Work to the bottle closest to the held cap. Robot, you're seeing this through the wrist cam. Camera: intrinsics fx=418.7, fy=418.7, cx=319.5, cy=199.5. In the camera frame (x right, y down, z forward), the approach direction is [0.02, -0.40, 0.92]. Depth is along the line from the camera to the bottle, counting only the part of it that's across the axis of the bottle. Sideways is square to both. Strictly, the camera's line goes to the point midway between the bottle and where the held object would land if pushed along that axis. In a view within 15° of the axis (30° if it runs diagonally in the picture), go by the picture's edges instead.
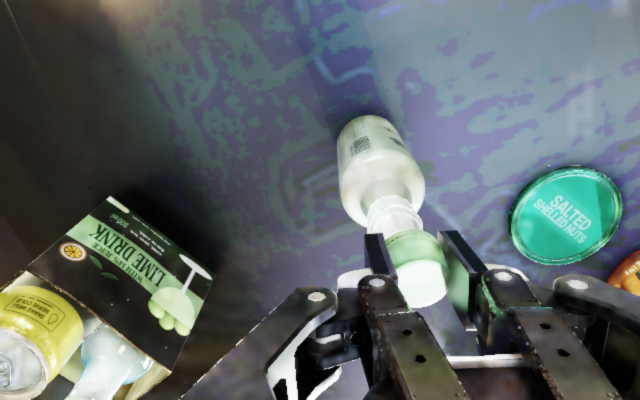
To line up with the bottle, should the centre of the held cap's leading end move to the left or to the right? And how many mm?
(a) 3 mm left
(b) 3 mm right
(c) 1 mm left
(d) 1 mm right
a
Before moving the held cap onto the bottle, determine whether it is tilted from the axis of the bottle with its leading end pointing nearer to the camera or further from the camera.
Nearer
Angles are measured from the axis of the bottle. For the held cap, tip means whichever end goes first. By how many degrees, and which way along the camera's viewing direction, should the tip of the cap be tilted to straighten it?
6° away from the camera
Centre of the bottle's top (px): (401,250)
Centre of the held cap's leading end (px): (409,254)
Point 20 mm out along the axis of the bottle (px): (409,277)
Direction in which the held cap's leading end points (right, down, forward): [0.00, -0.50, 0.87]
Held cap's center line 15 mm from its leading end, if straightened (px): (416,274)
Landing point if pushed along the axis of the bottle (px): (407,249)
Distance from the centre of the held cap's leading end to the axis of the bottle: 3 mm
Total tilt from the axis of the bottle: 7°
